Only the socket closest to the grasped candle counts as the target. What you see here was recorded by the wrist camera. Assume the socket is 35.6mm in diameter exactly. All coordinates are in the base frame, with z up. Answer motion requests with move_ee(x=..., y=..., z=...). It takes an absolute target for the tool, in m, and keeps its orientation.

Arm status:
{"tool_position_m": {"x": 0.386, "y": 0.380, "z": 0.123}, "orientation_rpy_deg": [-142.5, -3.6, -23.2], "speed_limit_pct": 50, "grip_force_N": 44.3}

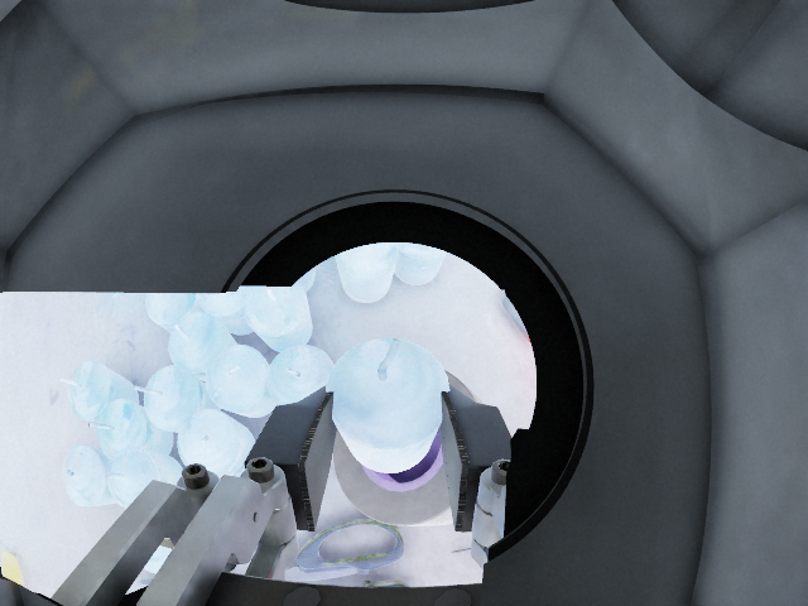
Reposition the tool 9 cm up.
move_ee(x=0.386, y=0.380, z=0.213)
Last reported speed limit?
50%
